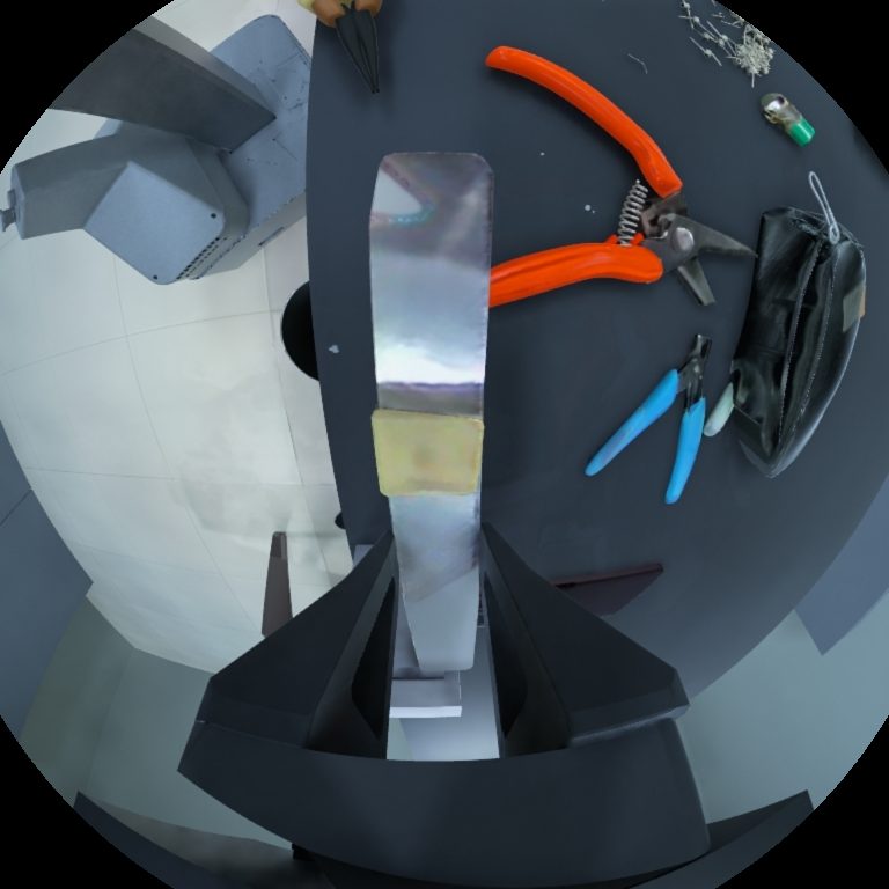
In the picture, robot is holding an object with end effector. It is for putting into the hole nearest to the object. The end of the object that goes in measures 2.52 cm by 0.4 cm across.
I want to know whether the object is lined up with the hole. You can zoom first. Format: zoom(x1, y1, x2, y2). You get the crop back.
zoom(320, 530, 540, 750)
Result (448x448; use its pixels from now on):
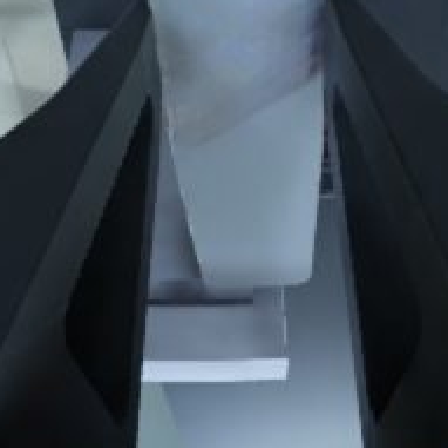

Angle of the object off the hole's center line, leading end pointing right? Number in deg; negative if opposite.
0

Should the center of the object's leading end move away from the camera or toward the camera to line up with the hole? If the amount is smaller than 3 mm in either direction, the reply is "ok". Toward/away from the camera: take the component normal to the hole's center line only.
ok

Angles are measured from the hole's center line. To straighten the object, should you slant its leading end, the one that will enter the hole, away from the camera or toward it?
away

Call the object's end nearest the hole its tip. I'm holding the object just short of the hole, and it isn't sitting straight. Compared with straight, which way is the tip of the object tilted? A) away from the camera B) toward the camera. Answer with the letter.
B

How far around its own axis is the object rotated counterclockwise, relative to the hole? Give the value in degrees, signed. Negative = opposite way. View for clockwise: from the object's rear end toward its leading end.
-1
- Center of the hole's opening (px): (192, 292)
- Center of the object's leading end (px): (254, 281)
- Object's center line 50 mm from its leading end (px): (249, 162)
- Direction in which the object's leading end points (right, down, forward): [0.02, 0.89, 0.46]
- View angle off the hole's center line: 22°
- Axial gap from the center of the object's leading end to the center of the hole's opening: 2 mm
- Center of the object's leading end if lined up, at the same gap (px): (192, 289)
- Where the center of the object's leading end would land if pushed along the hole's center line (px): (255, 284)
